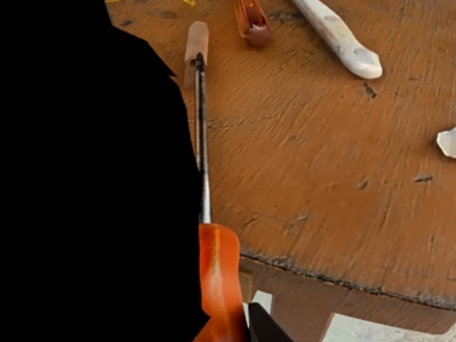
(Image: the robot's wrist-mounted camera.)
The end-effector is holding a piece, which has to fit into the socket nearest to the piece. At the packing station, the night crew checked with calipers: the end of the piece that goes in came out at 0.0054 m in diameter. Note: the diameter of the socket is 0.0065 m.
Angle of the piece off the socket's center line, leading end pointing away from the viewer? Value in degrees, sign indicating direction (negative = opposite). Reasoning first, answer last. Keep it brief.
Leading end at [199, 52]
50 mm back along its center line: [201, 120]
If it were straight, that would be at [193, 118]
The difference has a component of 1.4 px away from the viewer
At about 1.81 px/mm, that's 1.4 / 1.81 = 0.8 mm
Its back end leans asin(0.8 / 50) = 1° that way, so its leading end points toward the viewer
=> -1
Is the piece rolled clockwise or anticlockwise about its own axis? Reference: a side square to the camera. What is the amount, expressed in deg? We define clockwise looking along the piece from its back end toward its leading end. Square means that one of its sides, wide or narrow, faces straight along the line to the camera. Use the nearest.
Unclear from this view: somewhere between 10 deg clockwise and 19 deg anticlockwise. I'd look again from closer, or from another side.
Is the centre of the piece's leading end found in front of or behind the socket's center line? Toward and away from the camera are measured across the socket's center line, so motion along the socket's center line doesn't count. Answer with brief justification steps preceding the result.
Leading end at [199, 52], socket at [195, 63]
Gap along the axis ≈ 3.3 mm
Pushed straight in, it lands at [200, 49]
Its miss has a component of 15.4 px toward the viewer
Scale that way ≈ 1.62 px/mm
Offset = 15.4 / 1.62 = 9.5 mm
=> In front
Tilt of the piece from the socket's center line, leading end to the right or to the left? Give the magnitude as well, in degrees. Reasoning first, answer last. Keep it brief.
Leading end at [199, 52]
50 mm back along its center line: [201, 120]
If it were straight, that would be at [193, 118]
The difference has a component of 8.1 px to the right
At about 2.43 px/mm, that's 8.1 / 2.43 = 3.3 mm
Its back end leans asin(3.3 / 50) = 4° that way, so its leading end points to the left
=> 4 deg left
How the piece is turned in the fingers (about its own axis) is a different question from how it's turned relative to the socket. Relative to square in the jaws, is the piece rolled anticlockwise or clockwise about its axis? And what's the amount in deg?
Can't tell exactly from this view: probably between 13 deg clockwise and 16 deg anticlockwise. I'd look again from closer, or from another side.
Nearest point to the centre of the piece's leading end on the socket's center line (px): [195, 67]
